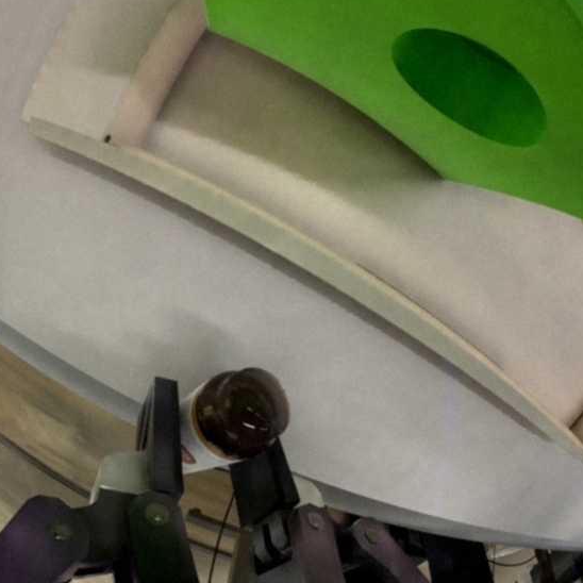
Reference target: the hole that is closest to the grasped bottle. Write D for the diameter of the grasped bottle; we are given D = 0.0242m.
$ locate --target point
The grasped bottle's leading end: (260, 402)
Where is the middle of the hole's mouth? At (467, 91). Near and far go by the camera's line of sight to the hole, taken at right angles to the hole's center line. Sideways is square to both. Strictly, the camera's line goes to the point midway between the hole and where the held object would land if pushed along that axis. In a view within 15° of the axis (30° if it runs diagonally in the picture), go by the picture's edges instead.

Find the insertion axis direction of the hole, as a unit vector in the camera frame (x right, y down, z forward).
[0.47, -0.78, -0.41]
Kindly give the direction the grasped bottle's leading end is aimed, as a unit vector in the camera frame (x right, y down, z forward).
[0.51, -0.46, -0.73]
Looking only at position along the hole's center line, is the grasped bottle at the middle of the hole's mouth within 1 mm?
no
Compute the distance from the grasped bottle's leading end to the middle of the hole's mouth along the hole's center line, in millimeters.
76 mm
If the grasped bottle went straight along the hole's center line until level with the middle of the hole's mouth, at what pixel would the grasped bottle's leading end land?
(448, 108)
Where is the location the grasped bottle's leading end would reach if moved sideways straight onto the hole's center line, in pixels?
(249, 429)
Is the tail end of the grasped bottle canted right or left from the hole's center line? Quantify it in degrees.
left, 16 deg
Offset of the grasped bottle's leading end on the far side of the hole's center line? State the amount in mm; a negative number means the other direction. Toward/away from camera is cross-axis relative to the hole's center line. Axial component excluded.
11
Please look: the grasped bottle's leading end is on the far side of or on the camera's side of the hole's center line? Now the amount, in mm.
far side, 11 mm
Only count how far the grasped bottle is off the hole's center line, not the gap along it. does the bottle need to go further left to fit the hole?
no
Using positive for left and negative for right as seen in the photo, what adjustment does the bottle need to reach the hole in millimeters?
-2 mm
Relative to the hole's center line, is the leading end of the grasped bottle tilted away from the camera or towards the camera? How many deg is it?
towards, 21 deg
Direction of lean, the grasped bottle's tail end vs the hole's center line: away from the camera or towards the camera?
away
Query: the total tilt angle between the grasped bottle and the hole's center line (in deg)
27 deg
